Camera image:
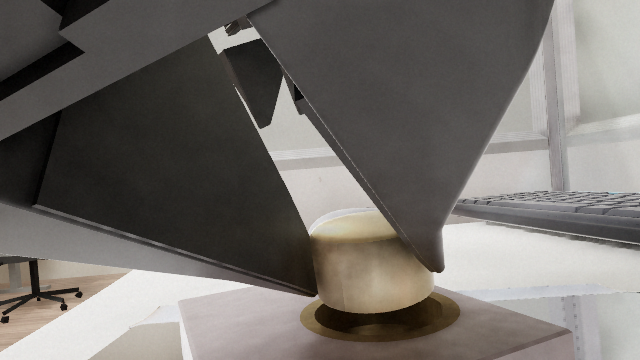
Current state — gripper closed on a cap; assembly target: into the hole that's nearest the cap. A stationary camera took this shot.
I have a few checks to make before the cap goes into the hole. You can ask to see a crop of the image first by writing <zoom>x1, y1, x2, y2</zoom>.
<zoom>290, 140, 510, 360</zoom>
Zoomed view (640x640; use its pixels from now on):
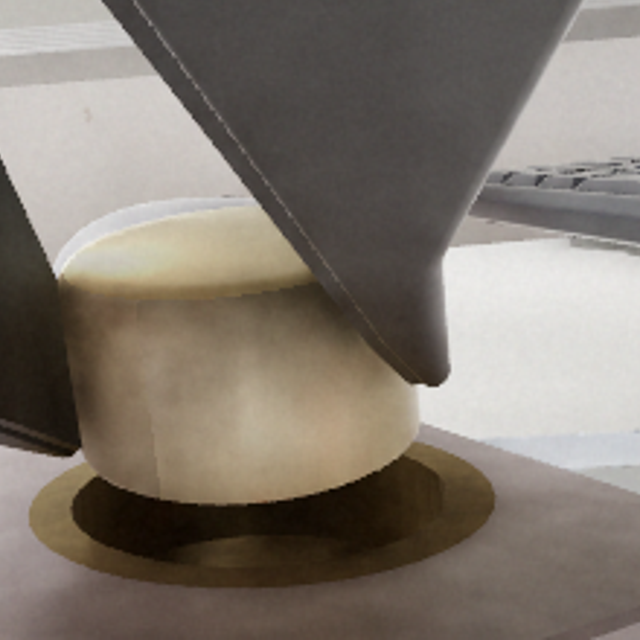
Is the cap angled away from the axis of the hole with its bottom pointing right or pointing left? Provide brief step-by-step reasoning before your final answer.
Bottom at (247, 426)
10 mm back along its center line: (234, 318)
If it were straight, that would be at (237, 314)
The difference has a component of 4.1 px left
At about 11.36 px/mm, that's 4.1 / 11.36 = 0.4 mm
Its rear end leans asin(0.4 / 10) = 2° that way, so its bottom points right
Answer: right
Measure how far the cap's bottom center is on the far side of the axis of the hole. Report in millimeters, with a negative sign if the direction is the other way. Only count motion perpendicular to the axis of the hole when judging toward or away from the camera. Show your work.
Bottom at (247, 426), hole at (255, 492)
Gap along the axis ≈ 6.2 mm
Pushed straight in, it lands at (253, 494)
Its miss has a component of 2.2 px to the near side
Scale that way ≈ 3.81 px/mm
Offset = 2.2 / 3.81 = 0.6 mm
Answer: -0.6
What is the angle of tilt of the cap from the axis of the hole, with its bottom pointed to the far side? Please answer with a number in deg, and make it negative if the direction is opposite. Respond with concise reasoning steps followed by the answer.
Bottom at (247, 426)
10 mm back along its center line: (234, 318)
If it were straight, that would be at (237, 314)
The difference has a component of 2.7 px to the near side
At about 2.15 px/mm, that's 2.7 / 2.15 = 1.3 mm
Its rear end leans asin(1.3 / 10) = 7° that way, so its bottom points to the far side
Answer: 7
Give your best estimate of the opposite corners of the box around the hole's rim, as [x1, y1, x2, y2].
[71, 437, 447, 567]
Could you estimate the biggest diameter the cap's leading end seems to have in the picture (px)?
340 px
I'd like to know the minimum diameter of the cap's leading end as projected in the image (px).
139 px
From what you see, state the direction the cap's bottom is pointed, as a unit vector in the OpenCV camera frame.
[0.14, 0.98, 0.13]
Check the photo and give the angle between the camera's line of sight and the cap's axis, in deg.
67 degrees
